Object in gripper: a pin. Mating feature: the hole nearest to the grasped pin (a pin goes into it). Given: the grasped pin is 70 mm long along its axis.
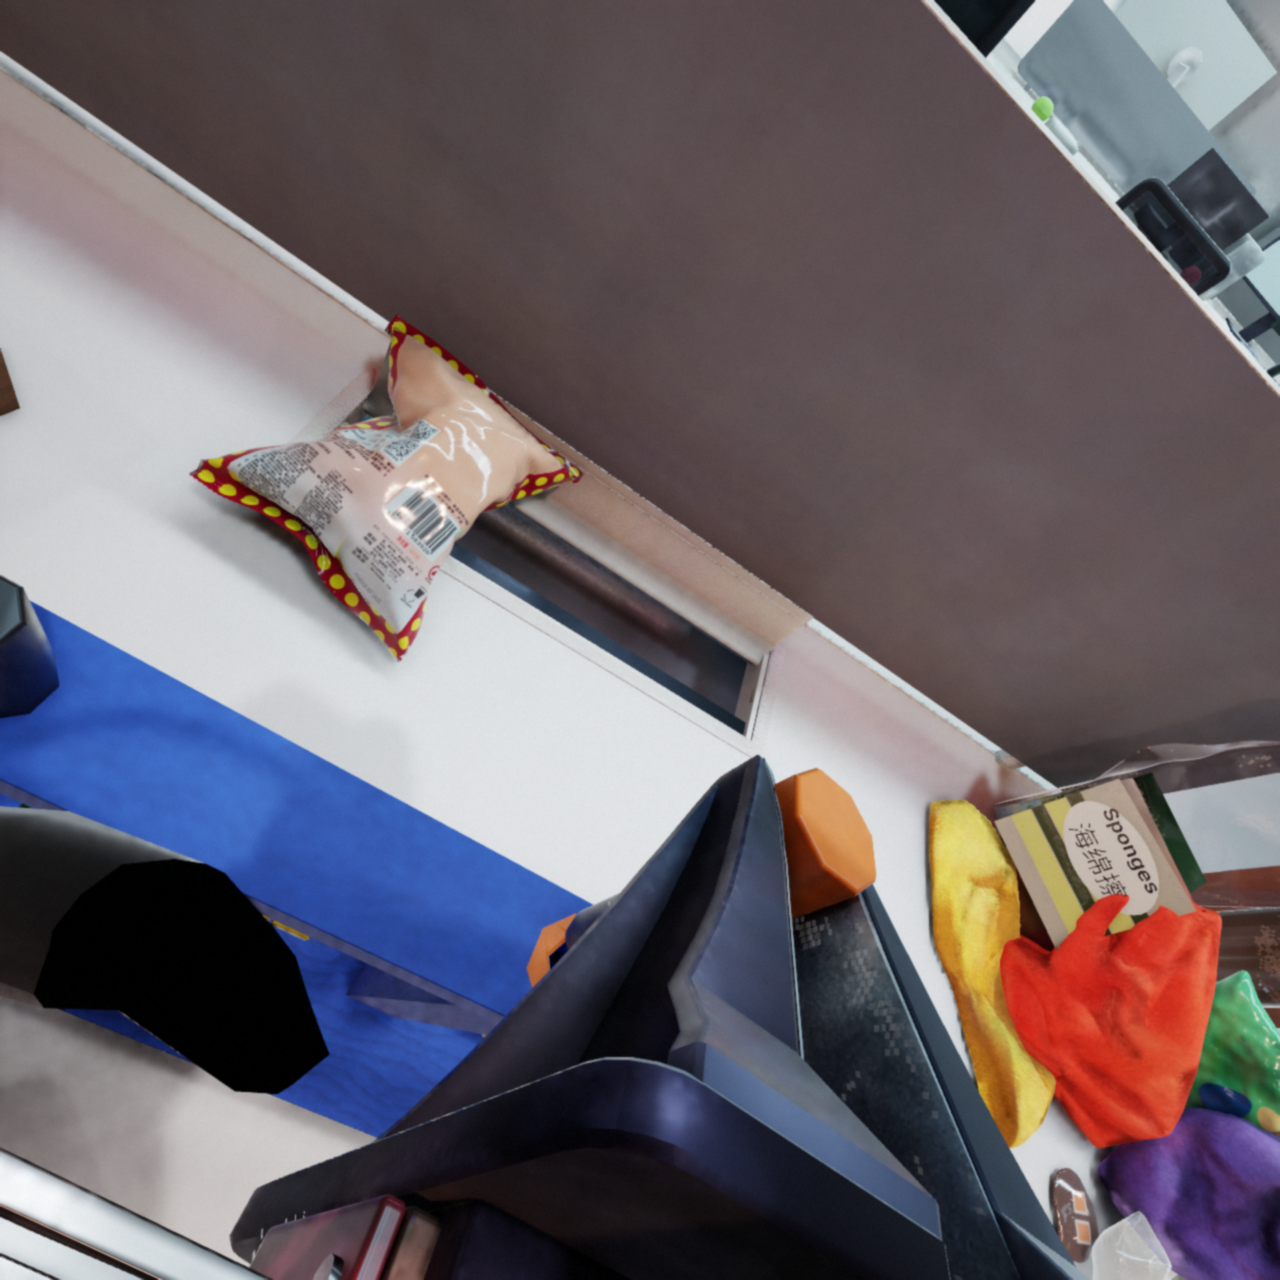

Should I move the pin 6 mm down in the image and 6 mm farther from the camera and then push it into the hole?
No. Swing the pin's rear end 11 deg down in the image and 13 deg closer to the camera, pivoting on its leading end. Then make that move, and guide it straight in.
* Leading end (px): [576, 939]
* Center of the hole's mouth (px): [573, 967]
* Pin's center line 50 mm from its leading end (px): [746, 866]
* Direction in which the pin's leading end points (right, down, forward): [-0.66, 0.51, 0.55]
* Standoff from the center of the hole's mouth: 14 mm
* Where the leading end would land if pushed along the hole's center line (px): [551, 942]
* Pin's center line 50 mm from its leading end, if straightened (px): [709, 923]
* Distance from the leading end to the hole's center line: 8 mm
